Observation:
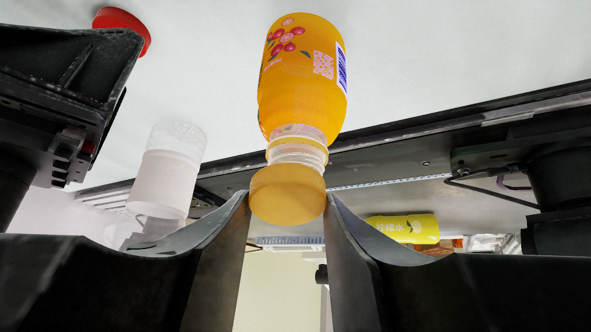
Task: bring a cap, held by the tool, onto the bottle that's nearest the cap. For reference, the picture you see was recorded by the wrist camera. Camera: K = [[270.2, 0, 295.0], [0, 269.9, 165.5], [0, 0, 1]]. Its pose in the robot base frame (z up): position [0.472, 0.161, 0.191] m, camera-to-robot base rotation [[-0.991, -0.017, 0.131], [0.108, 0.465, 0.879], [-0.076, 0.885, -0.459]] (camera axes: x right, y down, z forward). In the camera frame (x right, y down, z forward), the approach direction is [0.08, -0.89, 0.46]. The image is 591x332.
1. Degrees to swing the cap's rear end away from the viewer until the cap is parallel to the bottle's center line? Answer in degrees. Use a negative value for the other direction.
15

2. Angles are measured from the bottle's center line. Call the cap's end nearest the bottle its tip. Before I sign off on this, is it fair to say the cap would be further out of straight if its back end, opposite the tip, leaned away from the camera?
No

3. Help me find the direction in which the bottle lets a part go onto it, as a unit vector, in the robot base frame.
[0.00, 0.00, -1.00]

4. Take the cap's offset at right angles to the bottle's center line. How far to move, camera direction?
17 mm away from the camera.

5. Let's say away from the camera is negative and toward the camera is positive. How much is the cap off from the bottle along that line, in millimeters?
+17 mm

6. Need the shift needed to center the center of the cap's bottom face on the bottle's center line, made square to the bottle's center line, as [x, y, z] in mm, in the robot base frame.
[-0.9, 17.5, 0.0]

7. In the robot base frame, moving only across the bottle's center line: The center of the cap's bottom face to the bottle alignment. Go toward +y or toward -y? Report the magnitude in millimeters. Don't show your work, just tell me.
+y, 17 mm

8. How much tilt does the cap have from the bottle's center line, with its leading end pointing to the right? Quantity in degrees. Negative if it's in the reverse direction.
-4

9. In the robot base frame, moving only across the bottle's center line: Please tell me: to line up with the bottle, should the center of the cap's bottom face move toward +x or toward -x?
-x
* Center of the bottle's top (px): [295, 174]
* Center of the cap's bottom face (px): [287, 187]
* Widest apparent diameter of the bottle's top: 54 px
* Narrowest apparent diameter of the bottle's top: 23 px
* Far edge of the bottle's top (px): [294, 185]
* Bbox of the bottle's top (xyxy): [268, 161, 322, 185]
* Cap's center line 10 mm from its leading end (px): [287, 203]
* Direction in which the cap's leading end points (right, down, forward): [-0.01, -0.74, 0.68]
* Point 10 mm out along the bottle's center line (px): [294, 189]
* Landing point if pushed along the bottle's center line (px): [290, 160]
